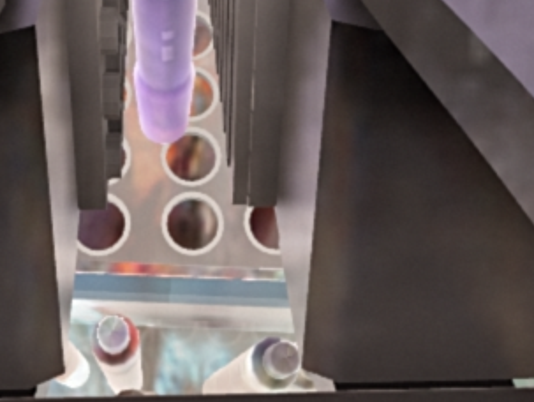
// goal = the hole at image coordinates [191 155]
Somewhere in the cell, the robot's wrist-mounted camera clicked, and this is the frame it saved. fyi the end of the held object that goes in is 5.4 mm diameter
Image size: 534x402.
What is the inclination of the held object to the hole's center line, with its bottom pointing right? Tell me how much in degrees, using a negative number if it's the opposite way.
0

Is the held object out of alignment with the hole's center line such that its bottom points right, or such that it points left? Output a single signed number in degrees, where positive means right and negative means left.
0
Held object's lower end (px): [164, 141]

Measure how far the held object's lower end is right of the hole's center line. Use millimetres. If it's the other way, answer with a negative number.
-6.4

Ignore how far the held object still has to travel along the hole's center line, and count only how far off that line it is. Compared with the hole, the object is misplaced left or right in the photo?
Left
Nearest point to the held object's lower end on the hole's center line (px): [191, 153]
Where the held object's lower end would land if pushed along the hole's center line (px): [164, 143]

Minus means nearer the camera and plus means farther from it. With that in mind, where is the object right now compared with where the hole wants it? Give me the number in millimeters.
+2.4 mm

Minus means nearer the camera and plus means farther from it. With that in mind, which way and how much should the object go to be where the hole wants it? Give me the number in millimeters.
-2.4 mm
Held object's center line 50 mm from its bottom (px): [164, 61]
